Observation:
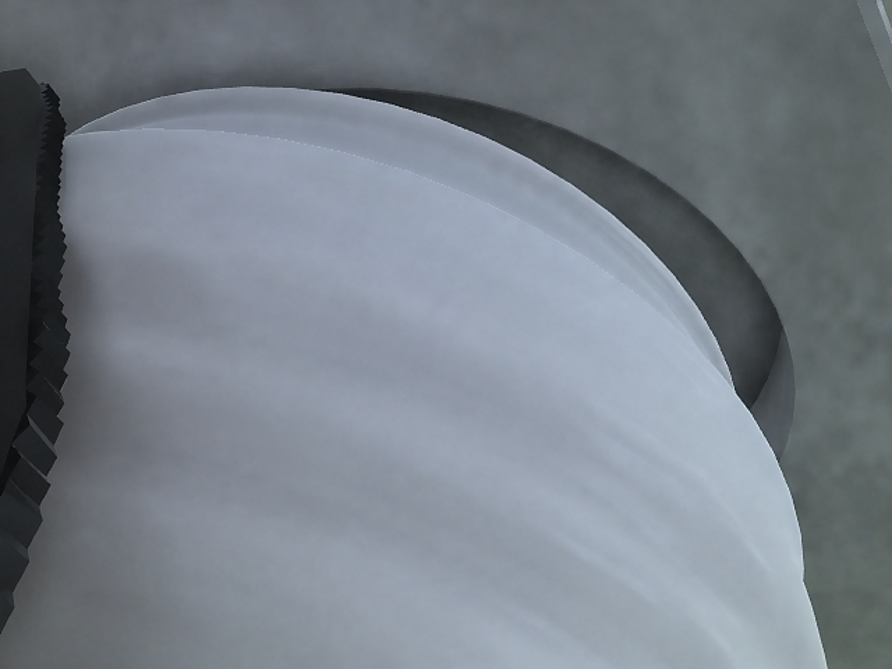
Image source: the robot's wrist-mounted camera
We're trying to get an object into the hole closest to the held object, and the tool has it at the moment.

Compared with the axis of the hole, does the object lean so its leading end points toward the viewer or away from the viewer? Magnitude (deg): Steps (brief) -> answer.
If it were straight, the object would be seen about 52° from end-on
It's seen about 51° from end-on
Its tail end leans 52 - 51 = 1° toward the viewer, so its leading end points away from the viewer
Answer: 1° away
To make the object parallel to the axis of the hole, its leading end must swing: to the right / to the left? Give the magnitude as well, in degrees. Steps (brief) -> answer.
Leading end at (349, 423)
10 mm back along its center line: (306, 537)
If it were straight, that would be at (314, 542)
The difference has a component of 9.5 px to the left
At about 15.59 px/mm, that's 9.5 / 15.59 = 0.6 mm
Its tail end leans asin(0.6 / 10) = 3° that way, so its leading end points to the right
Answer: 3° left
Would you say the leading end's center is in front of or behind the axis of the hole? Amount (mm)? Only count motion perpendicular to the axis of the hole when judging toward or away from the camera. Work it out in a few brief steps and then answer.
Leading end at (349, 423), hole at (412, 409)
Gap along the axis ≈ 11.1 mm
Pushed straight in, it lands at (379, 316)
Its miss has a component of 81.5 px toward the viewer
Scale that way ≈ 7.98 px/mm
Offset = 81.5 / 7.98 = 10.2 mm
Answer: 10.2 mm in front
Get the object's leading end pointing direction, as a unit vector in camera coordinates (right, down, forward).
[0.20, -0.66, 0.72]
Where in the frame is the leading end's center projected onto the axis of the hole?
(387, 515)
